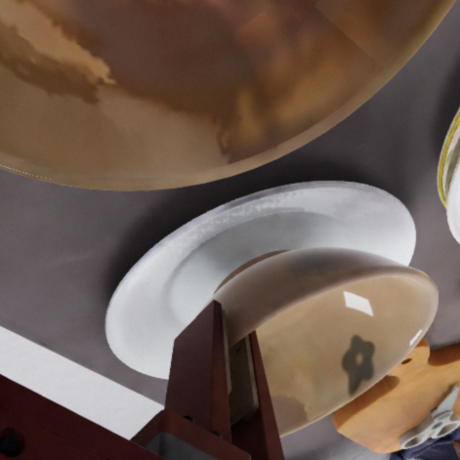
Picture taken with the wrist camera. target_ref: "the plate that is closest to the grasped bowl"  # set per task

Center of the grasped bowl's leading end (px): (262, 290)
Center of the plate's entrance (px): (268, 301)
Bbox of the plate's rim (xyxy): [112, 188, 410, 378]
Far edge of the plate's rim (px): (291, 357)
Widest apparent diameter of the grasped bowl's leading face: 116 px
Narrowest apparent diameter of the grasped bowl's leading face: 60 px
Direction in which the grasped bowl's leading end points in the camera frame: [-0.38, -0.65, 0.66]
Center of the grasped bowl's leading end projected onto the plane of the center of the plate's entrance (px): (258, 280)

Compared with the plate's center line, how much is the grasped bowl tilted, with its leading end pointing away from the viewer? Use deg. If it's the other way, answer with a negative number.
1

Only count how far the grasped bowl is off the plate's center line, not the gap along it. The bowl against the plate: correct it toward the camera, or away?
away

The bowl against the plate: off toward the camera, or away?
toward the camera
